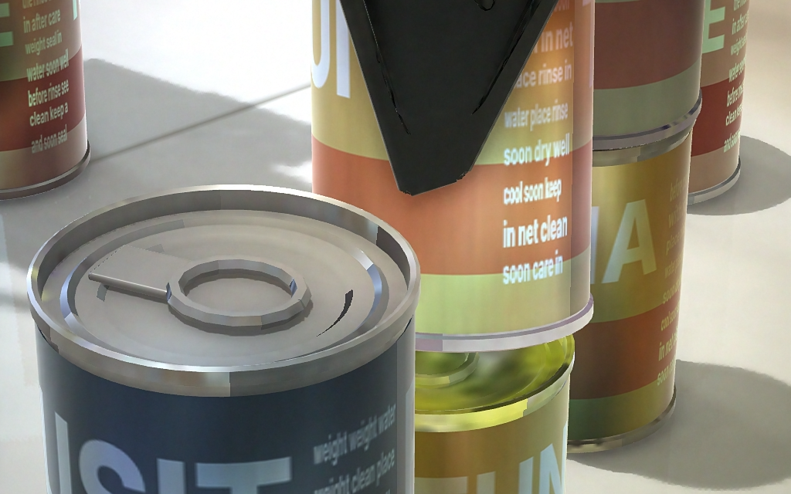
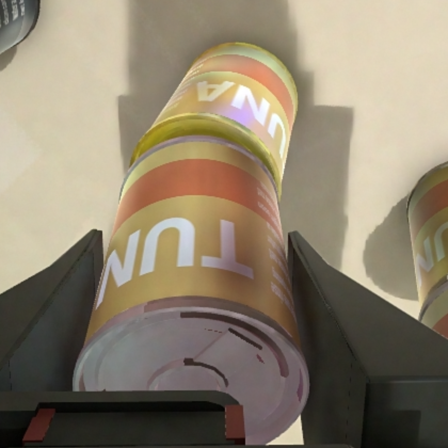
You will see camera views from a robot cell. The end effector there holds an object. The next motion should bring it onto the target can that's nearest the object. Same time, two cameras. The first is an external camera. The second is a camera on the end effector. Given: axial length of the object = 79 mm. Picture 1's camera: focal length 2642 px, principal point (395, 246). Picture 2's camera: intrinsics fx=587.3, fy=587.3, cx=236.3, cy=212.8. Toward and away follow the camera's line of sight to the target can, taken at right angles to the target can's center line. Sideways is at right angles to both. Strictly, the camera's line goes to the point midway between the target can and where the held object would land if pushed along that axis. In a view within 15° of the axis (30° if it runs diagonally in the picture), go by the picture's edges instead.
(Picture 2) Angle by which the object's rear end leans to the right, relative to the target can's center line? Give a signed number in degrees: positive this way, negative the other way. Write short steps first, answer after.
Leading end at (199, 205)
50 mm back along its center line: (195, 308)
If it were straight, that would be at (157, 303)
The difference has a component of 37.0 px to the right
At about 3.72 px/mm, that's 37.0 / 3.72 = 9.9 mm
Its rear end leans asin(9.9 / 50) = 11° that way, so its leading end points to the left
Final answer: 11
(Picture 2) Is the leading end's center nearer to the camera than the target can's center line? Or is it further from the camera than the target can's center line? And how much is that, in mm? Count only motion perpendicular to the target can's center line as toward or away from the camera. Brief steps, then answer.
Picture 2: leading end at (199, 205), target can at (203, 187)
Picture 1: leading end at (451, 309), target can at (434, 339)
Let g be the gap along the axis, d the offset away from picture 2's camera, and s the offset to the right in picture 2
s ≈ 1.2 mm
In picture 2 it looks 6.0 mm out along the axis: 0.55 g + 0.84 d = 6.0
In picture 1 it looks 5.8 mm out along the axis: 0.87 g - 0.12 d + 0.48 s = 5.8
Solving: g = 6.4 mm, d = 2.9 mm
Final answer: 2.9 mm further
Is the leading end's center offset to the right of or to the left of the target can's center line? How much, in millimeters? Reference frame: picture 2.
1.2 mm right
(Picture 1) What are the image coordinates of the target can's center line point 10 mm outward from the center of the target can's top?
(434, 293)
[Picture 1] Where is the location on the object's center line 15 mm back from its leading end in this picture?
(452, 233)
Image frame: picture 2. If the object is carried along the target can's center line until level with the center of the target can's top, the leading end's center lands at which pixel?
(203, 195)
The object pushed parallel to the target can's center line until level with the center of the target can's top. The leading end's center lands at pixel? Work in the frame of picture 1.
(450, 338)
